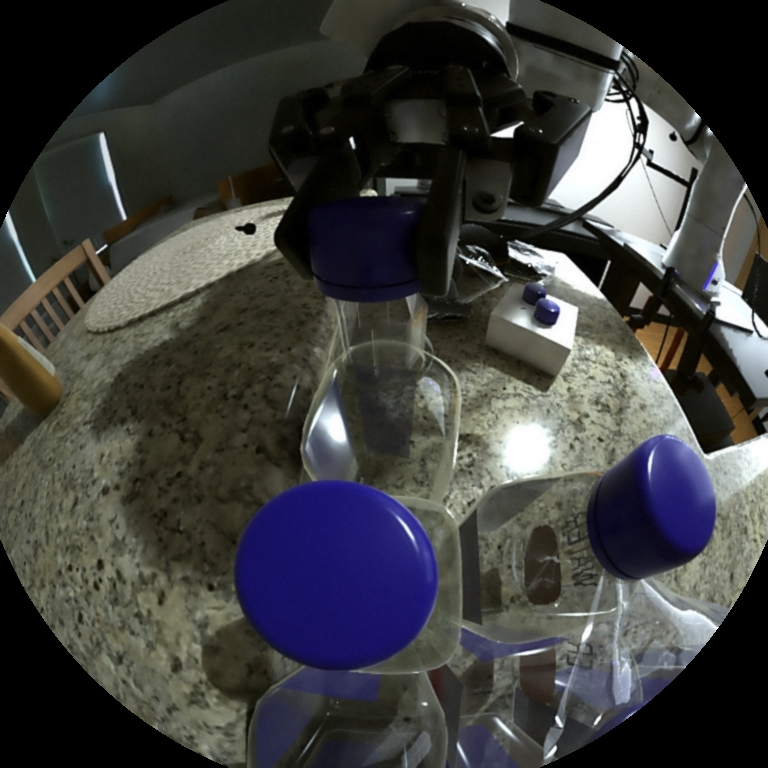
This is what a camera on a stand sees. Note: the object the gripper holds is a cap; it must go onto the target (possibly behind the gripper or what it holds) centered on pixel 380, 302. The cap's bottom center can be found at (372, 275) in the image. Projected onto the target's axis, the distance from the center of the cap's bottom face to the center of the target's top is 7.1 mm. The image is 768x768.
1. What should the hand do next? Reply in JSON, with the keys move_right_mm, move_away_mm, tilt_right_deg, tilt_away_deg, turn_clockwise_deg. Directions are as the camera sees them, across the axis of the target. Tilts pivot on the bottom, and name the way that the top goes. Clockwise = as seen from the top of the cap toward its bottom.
{"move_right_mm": 1.8, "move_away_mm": -2.7, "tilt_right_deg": -1, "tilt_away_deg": -3, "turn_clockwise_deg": 0}
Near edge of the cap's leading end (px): (373, 302)
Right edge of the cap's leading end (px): (429, 274)
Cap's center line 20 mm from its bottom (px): (369, 202)
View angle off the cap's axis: 66°
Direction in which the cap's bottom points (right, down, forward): [0.02, 0.70, 0.71]
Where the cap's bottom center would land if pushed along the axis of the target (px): (373, 297)
